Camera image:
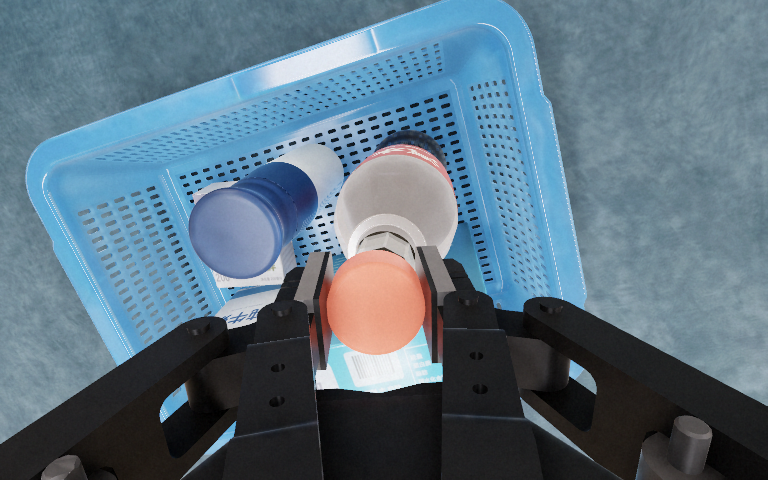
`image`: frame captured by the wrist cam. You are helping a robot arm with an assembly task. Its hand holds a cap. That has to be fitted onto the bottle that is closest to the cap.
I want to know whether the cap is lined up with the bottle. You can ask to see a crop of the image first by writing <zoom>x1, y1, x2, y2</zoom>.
<zoom>300, 210, 450, 360</zoom>
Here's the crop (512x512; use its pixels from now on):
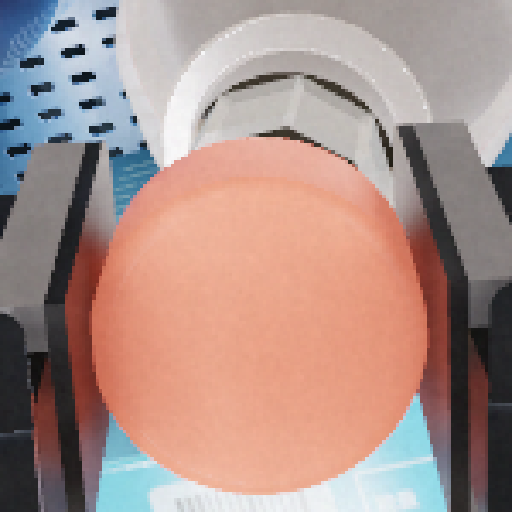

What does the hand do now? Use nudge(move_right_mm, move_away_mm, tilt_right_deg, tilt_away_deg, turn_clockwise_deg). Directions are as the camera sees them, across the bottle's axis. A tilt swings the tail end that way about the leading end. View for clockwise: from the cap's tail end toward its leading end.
nudge(0.2, 0.2, -5, 7, 0)

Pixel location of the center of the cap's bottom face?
(260,279)

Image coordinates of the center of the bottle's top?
(277,221)

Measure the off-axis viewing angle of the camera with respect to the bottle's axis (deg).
24°

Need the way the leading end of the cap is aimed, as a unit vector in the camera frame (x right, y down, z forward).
[-0.01, -0.24, 0.97]

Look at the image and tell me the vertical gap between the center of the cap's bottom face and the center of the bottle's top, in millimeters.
14.4 mm

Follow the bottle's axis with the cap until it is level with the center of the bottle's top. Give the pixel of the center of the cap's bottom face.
(275,219)
